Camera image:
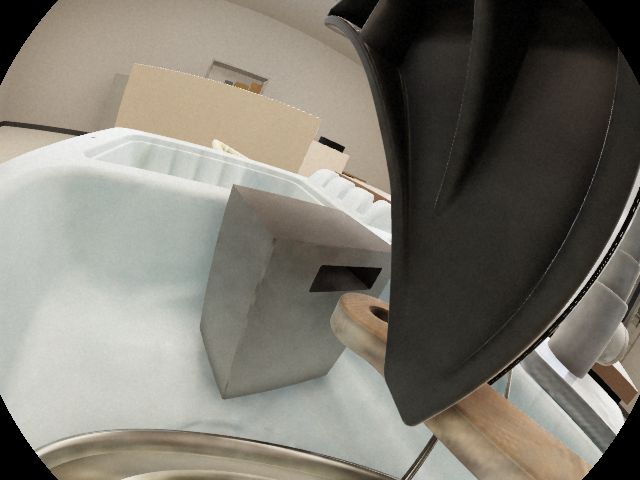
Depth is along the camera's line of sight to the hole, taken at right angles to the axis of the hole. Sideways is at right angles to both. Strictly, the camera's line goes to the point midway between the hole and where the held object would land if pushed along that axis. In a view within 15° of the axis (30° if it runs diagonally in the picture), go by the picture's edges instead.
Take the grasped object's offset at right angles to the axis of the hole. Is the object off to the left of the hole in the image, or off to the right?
It's off to the left.
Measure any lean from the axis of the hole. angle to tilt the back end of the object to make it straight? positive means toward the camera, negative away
-17°
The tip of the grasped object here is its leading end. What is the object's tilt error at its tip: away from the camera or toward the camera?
The tip is off by 17° away from the camera.
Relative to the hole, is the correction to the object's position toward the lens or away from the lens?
Toward the lens
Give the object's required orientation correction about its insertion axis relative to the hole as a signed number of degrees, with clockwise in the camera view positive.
-4°
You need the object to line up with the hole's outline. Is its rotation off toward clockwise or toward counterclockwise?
It's off toward clockwise.
